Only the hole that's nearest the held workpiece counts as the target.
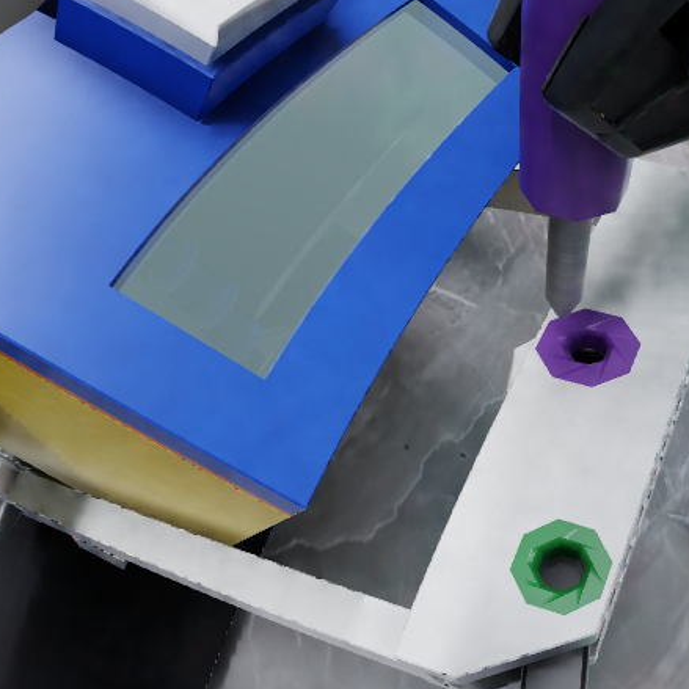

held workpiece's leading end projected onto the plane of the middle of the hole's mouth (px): [563, 339]
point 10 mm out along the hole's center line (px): [588, 307]
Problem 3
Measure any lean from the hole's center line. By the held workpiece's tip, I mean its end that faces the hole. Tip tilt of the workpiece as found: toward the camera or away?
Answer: As found, the tip is tilted 5° away from the camera.
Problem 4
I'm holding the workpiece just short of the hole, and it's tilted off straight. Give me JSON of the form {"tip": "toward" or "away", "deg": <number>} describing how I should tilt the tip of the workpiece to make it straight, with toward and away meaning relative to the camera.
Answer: {"tip": "toward", "deg": 5}
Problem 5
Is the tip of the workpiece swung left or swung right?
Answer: It's swung left.
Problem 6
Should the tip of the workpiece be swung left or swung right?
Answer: It should be swung right.
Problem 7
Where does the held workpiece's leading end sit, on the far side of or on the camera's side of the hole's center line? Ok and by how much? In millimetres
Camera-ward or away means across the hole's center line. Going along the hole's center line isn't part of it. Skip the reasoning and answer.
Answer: far side, 1.6 mm
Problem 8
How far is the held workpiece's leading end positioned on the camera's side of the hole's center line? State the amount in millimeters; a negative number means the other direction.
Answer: -1.6
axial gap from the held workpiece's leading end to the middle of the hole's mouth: 7.2 mm
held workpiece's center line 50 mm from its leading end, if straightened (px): [552, 33]
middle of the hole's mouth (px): [588, 345]
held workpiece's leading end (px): [562, 312]
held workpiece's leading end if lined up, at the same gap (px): [588, 318]
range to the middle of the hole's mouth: 11.4 cm
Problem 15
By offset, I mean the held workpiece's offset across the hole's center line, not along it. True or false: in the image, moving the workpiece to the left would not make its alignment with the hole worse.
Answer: False
